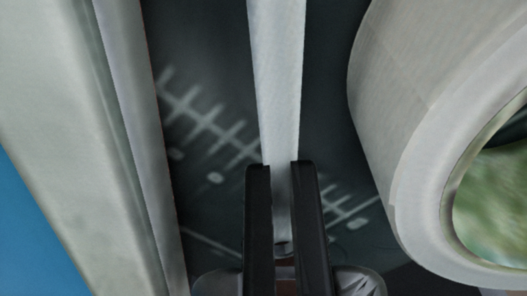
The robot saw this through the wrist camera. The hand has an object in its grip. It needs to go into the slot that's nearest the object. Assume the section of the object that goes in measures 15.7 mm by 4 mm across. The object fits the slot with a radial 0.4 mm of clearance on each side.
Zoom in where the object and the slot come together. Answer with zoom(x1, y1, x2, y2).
zoom(220, 86, 430, 296)
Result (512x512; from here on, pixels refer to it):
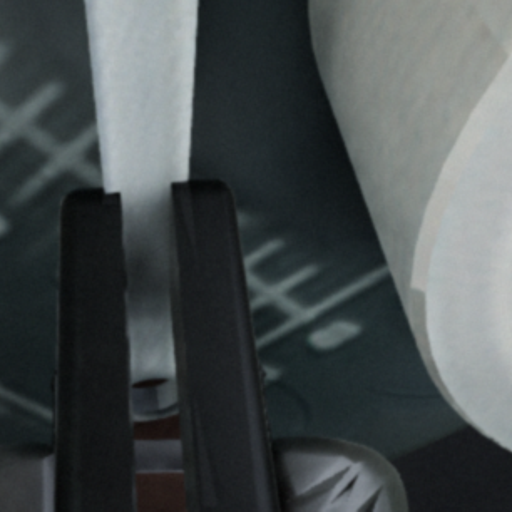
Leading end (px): [148, 408]
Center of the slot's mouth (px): [147, 456]
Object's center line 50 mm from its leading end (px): [143, 206]
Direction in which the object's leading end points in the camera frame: [0.05, 0.70, 0.71]
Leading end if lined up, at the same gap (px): [147, 448]
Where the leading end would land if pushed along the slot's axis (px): [148, 416]
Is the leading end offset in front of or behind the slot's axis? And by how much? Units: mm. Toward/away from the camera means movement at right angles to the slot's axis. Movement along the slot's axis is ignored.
Behind, 6.7 mm
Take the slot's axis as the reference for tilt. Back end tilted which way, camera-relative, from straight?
Toward the camera.
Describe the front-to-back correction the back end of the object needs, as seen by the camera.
Leaning away from the camera
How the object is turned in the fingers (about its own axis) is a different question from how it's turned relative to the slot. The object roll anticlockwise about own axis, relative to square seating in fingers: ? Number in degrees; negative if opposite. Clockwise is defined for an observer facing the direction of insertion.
5
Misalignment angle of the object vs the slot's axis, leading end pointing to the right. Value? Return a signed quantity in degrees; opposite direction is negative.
0
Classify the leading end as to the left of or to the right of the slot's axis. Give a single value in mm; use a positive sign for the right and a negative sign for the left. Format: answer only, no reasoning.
0.2
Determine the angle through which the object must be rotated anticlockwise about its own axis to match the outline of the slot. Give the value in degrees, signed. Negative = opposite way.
-6
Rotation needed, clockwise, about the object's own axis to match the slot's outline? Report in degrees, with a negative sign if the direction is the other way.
6
